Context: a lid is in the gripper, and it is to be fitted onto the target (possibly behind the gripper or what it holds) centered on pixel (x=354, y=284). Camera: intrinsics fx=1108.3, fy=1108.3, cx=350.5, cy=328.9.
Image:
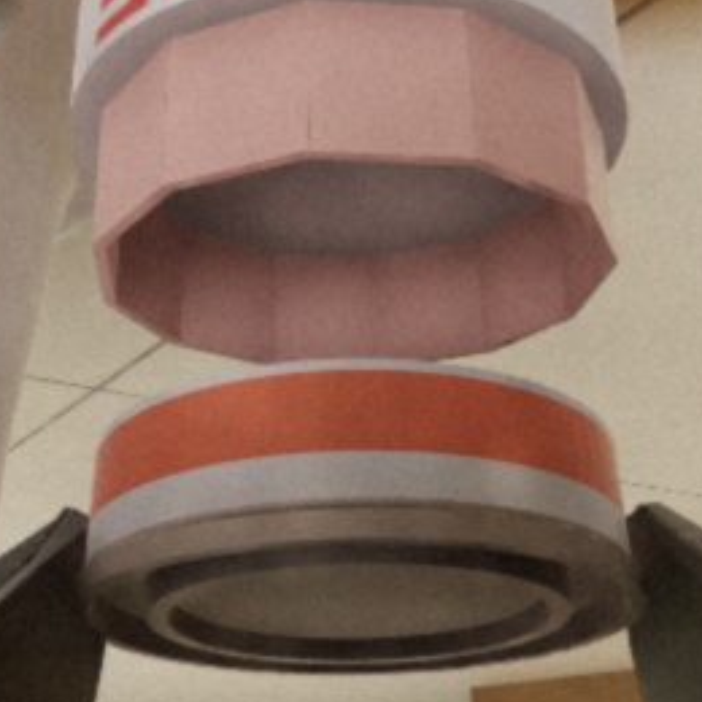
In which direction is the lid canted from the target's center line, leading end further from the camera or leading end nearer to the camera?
Further
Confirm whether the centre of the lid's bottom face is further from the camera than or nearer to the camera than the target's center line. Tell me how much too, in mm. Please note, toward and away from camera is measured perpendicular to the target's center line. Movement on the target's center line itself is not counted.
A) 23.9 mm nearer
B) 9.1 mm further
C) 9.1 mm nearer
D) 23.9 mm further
D
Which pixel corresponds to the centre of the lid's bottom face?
(356,470)
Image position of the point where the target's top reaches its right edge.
(612,278)
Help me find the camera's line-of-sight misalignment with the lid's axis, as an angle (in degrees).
70°
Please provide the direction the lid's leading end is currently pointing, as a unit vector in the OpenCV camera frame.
[-0.02, -0.88, 0.47]
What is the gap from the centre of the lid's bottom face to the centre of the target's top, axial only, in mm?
16.5 mm
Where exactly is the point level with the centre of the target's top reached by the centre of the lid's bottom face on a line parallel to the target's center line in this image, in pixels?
(354,355)
